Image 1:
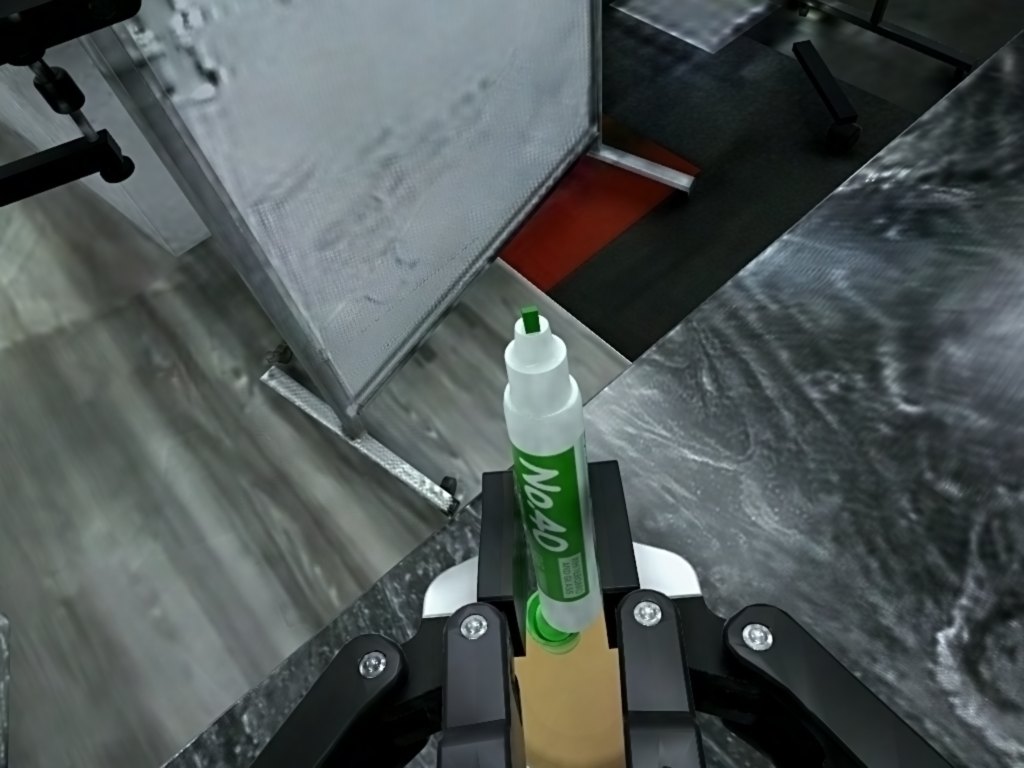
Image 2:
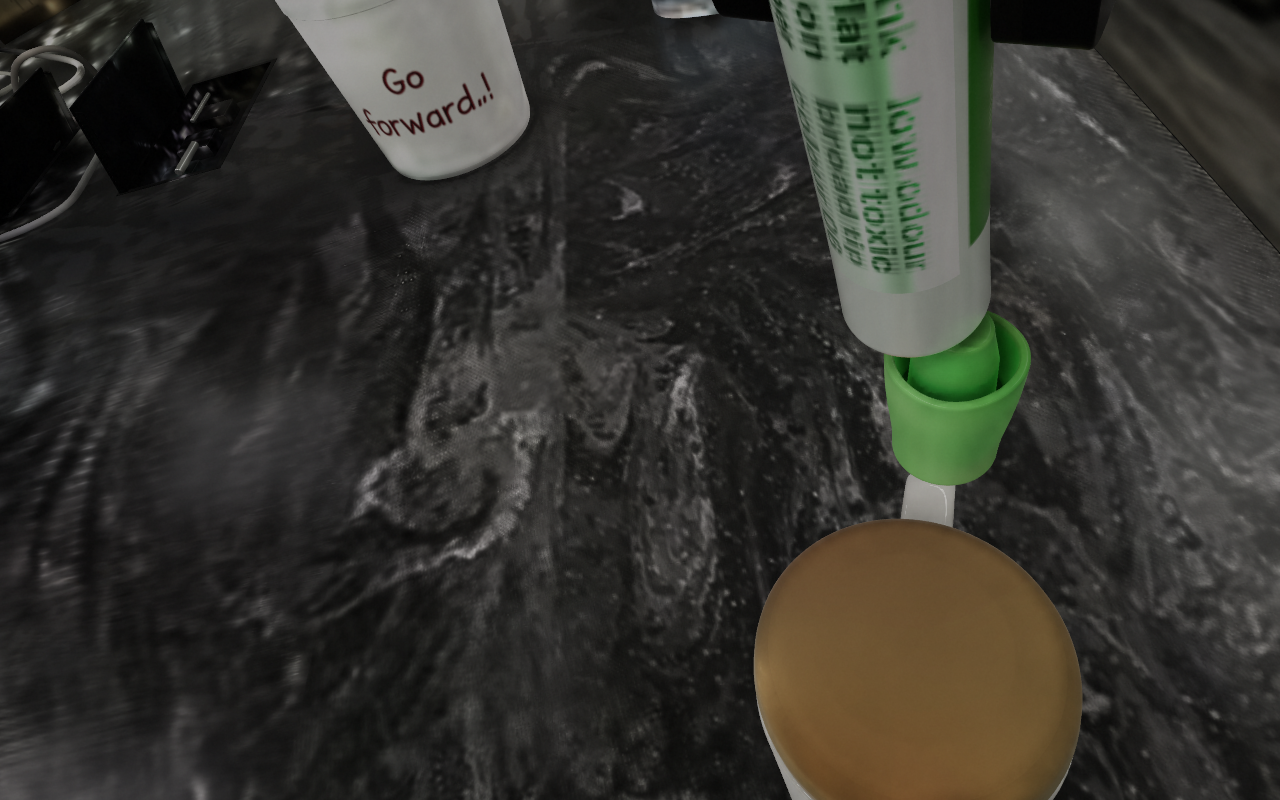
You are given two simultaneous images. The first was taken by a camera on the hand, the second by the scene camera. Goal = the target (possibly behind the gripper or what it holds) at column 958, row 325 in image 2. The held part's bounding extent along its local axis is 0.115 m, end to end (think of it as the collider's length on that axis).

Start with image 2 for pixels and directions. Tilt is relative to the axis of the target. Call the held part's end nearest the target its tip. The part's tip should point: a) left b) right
a
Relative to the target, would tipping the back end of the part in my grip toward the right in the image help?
Yes
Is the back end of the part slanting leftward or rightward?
It slants leftward.
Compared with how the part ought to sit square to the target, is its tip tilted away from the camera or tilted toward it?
Away from the camera
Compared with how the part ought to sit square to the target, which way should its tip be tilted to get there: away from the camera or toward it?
Toward it
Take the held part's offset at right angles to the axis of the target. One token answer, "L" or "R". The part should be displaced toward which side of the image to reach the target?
R
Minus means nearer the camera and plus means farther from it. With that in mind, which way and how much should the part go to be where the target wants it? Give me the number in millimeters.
-1.4 mm
